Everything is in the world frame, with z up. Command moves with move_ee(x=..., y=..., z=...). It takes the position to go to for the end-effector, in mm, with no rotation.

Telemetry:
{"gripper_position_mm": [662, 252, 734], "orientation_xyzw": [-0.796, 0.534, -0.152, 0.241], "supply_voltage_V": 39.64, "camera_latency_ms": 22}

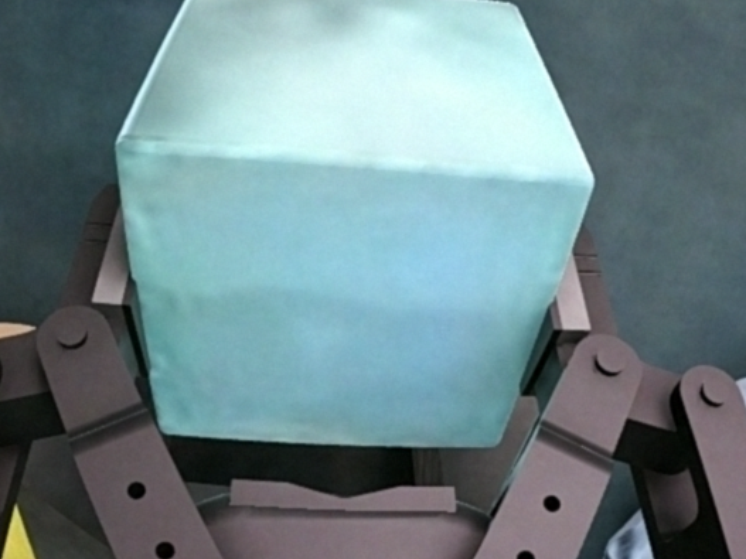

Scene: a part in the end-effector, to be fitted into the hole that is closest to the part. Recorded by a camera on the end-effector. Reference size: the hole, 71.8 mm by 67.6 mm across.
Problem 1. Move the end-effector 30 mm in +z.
move_ee(x=662, y=252, z=764)

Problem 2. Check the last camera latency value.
22 ms
